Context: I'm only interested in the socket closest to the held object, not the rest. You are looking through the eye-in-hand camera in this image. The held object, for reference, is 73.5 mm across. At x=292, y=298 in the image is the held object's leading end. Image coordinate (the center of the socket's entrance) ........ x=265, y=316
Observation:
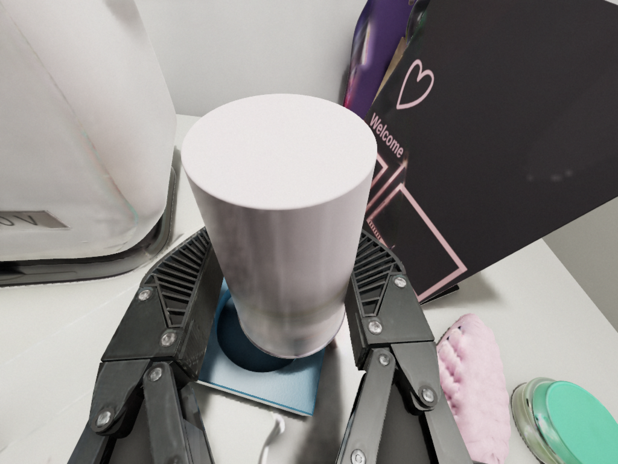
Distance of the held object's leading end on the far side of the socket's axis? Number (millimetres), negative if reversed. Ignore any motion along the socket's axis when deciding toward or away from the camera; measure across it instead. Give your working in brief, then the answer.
Leading end at x=292, y=298, socket at x=265, y=316
Gap along the axis ≈ 36.3 mm
Pushed straight in, it lands at x=283, y=315
Its miss has a component of 8.1 px further from the camera
Scale that way ≈ 1.29 px/mm
Offset = 8.1 / 1.29 = 6.3 mm
So: 6.3

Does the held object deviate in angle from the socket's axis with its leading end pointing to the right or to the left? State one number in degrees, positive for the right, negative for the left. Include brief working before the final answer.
Leading end at x=292, y=298
50 mm back along its center line: x=288, y=261
If it were straight, that would be at x=309, y=263
The difference has a component of 19.9 px to the left
At about 1.94 px/mm, that's 19.9 / 1.94 = 10.3 mm
Its upper end leans asin(10.3 / 50) = 12° that way, so its leading end points to the right
So: 12

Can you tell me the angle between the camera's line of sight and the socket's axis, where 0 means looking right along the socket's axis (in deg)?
17

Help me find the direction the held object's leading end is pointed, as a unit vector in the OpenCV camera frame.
[-0.02, 0.60, 0.80]

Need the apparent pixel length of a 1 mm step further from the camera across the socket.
1.3
